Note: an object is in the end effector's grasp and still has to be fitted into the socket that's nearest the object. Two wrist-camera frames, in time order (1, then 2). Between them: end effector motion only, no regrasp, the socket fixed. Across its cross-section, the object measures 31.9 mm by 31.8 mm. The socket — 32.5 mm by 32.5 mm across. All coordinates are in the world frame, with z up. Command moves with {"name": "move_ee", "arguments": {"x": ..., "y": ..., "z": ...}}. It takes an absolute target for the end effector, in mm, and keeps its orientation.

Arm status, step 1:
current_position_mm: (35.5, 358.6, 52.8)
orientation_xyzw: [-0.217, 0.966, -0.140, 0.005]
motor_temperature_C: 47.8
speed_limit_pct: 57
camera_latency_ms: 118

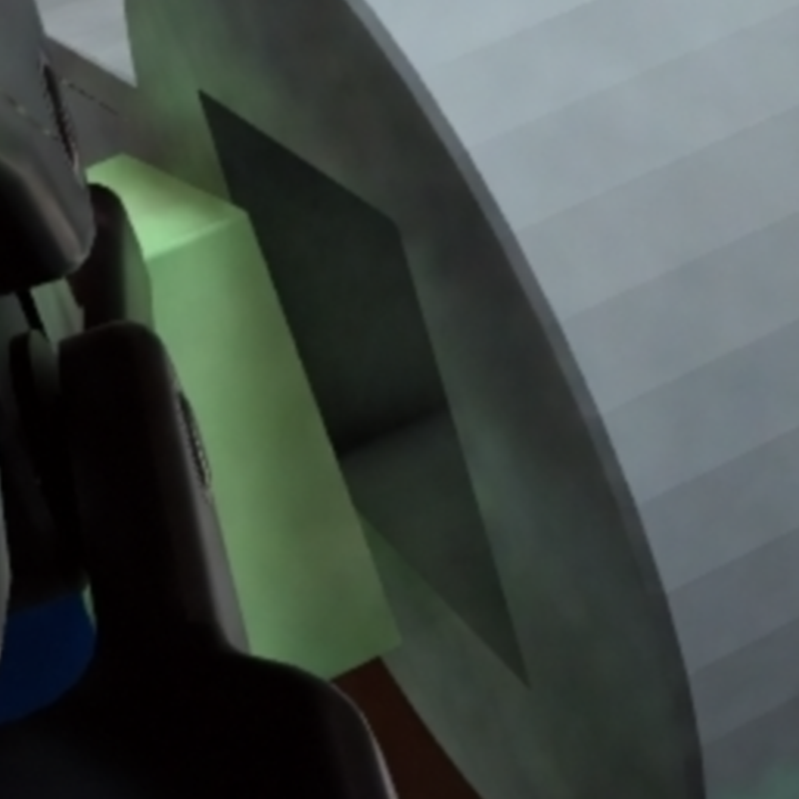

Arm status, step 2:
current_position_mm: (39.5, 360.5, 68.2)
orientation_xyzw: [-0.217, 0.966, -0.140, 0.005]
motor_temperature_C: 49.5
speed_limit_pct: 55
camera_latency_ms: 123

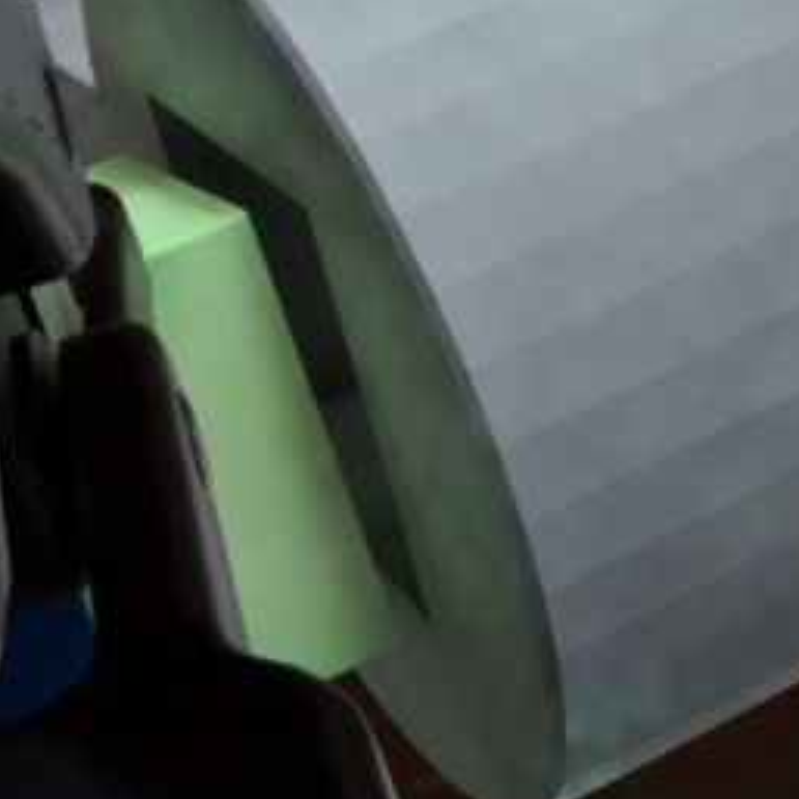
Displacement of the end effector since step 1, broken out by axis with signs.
(4.0, 1.9, 15.4)
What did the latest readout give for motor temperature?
49.5 C
